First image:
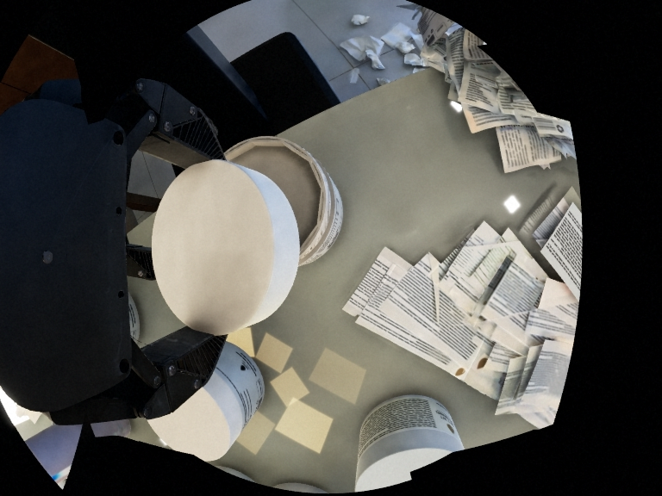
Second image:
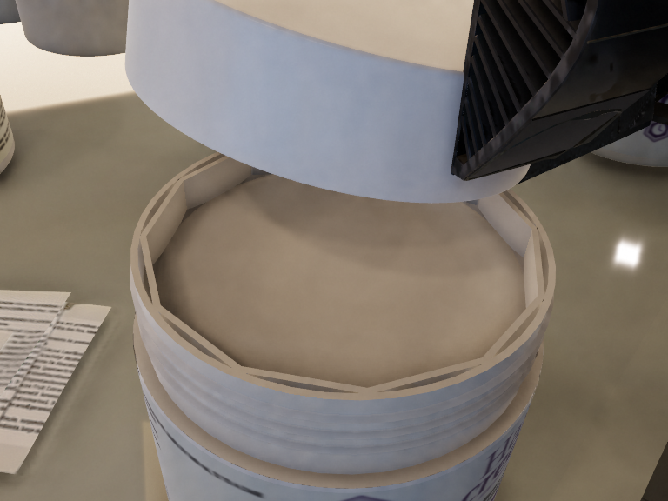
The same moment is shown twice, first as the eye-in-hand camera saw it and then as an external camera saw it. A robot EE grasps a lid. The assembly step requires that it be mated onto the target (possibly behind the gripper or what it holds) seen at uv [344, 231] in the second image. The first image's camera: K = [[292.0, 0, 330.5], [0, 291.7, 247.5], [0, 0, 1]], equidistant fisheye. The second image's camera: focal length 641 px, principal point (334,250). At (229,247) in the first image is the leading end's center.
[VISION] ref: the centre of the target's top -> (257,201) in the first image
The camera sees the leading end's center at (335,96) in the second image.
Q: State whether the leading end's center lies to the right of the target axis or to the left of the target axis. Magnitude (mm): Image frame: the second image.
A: Left, 3.8 mm

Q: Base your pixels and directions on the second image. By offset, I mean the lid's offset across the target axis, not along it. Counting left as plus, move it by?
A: -3.8 mm

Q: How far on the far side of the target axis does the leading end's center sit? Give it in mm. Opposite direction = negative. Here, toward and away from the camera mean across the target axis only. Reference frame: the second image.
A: 32.8

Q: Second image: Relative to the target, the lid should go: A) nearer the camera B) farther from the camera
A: A

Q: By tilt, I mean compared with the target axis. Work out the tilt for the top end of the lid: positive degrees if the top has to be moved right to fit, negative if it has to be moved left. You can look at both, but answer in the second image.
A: -11°

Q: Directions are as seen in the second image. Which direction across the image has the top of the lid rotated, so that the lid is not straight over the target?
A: Right

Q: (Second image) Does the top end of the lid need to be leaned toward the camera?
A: Yes

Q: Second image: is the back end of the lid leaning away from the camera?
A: yes
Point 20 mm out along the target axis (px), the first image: (245,197)
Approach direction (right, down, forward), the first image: [0.13, -0.01, 0.99]
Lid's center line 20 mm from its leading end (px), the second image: (356,16)
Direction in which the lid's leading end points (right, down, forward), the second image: [-0.24, 0.81, 0.54]
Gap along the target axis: 17.5 mm
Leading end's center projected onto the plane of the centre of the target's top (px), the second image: (332,156)
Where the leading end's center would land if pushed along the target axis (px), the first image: (240,246)

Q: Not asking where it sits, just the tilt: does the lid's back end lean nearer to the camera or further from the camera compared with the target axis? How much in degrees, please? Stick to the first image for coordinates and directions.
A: Further, 13°
